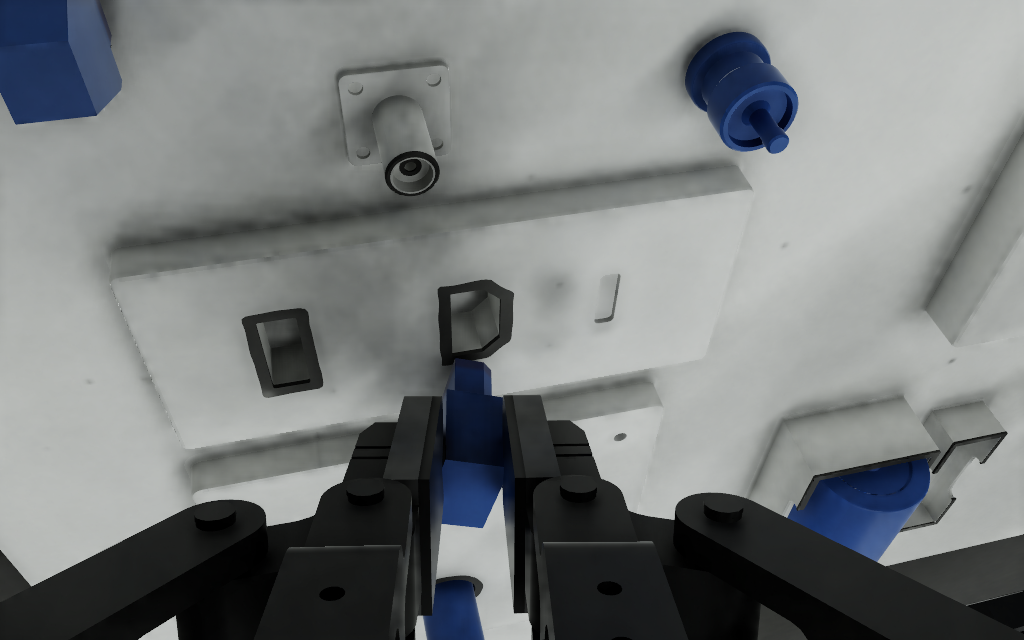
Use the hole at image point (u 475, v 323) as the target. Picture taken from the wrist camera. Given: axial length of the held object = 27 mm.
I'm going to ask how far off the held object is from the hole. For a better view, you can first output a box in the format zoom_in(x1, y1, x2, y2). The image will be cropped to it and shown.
zoom_in(310, 170, 680, 540)
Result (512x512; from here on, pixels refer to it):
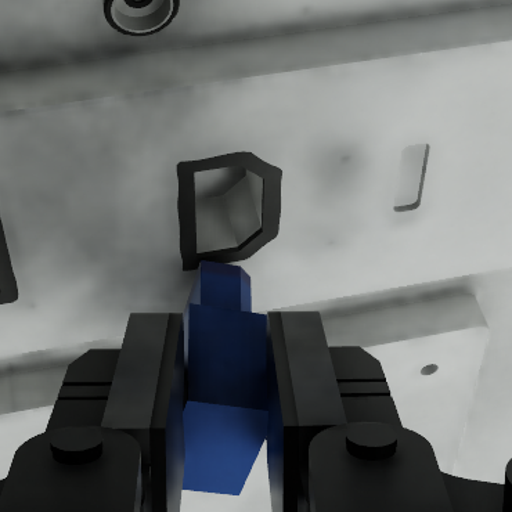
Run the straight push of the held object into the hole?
Not yet. Swing the held object's rear end 11° right and 4° away from the camera, pivoting on its leading end. Shift the held object 6 mm right and 15 mm towards the camera. Then slide it straight in.
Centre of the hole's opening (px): (229, 211)
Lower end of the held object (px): (214, 300)
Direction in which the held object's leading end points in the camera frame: [-0.04, -0.71, 0.70]
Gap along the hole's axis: 3 mm
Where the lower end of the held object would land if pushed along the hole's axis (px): (210, 282)
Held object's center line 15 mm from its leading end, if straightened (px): (235, 381)
